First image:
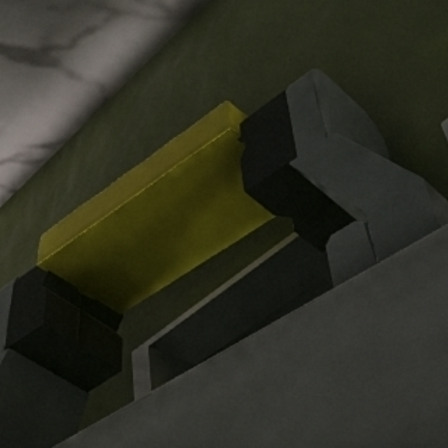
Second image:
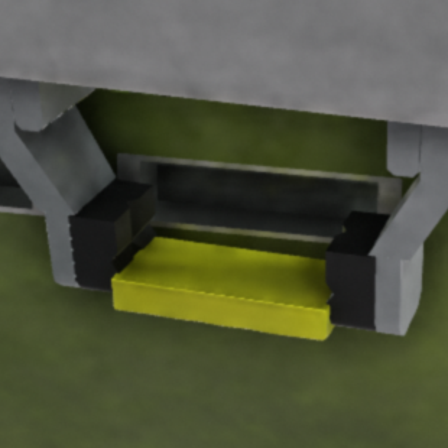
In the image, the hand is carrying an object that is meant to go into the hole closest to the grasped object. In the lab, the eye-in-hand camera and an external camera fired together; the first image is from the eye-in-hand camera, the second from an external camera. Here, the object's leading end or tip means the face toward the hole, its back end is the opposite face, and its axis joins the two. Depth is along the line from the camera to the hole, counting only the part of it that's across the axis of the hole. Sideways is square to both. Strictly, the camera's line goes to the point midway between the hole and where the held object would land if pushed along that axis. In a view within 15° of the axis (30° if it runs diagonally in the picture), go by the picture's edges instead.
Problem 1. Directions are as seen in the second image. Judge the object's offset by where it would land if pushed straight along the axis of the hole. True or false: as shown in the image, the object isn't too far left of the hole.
True

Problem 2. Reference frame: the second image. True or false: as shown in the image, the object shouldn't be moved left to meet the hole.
False

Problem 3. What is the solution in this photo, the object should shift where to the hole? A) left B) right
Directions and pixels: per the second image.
A

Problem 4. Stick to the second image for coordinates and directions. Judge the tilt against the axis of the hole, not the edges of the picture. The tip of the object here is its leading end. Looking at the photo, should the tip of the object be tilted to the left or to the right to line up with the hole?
To the left.

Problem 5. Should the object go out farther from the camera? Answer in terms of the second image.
No

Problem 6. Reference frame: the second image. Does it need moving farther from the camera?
No.

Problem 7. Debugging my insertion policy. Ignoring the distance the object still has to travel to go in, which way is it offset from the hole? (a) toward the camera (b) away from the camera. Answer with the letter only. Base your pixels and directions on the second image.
b

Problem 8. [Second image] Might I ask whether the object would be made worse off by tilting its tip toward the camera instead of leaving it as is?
Yes

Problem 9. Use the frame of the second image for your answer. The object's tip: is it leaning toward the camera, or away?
toward
